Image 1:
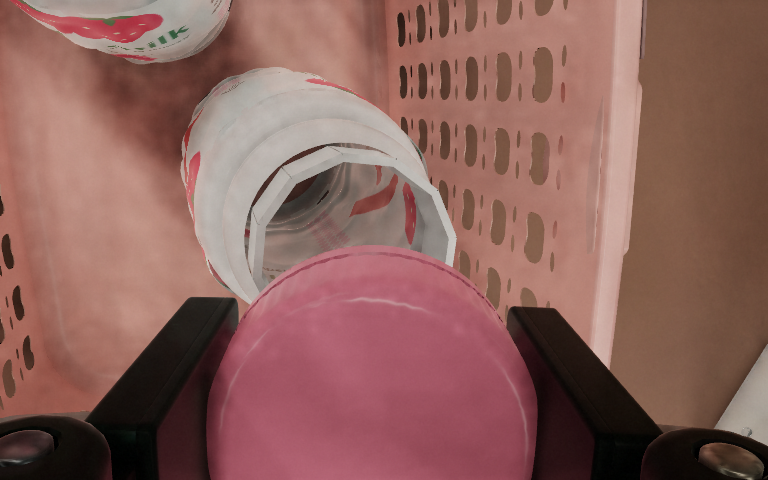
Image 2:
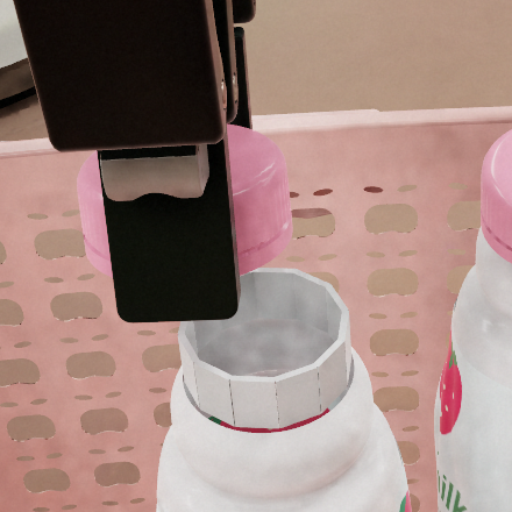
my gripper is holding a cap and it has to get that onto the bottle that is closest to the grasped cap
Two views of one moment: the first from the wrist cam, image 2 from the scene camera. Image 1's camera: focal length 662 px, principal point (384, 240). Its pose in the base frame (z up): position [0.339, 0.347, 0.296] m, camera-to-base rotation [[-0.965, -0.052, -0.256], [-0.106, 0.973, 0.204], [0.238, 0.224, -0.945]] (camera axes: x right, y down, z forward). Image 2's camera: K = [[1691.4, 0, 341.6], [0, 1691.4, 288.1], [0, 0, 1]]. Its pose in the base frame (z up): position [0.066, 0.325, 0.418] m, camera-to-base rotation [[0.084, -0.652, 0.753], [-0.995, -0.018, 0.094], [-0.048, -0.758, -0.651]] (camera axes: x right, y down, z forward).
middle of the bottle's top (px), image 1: (358, 257)
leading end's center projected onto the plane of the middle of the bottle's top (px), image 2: (200, 316)
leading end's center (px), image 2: (189, 236)

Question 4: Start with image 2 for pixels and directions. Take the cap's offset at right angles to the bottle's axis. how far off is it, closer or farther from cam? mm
farther, 3.9 mm

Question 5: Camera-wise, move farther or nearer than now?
Nearer
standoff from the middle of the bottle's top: 20.7 mm
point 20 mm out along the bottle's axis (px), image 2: (255, 244)
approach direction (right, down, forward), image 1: [-0.24, -0.22, 0.95]

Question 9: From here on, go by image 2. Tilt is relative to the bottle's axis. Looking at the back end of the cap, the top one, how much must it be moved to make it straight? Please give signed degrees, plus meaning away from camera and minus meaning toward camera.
-12°
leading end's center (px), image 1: (371, 385)
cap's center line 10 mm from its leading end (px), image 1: (372, 422)
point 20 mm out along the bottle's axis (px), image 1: (388, 294)
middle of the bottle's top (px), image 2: (263, 321)
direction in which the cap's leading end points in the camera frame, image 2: [0.06, 0.87, 0.48]
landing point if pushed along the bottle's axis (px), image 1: (344, 332)

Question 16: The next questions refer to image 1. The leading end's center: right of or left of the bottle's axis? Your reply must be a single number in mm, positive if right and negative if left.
-2.6

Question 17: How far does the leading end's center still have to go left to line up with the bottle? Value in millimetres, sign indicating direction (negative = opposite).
-2.6
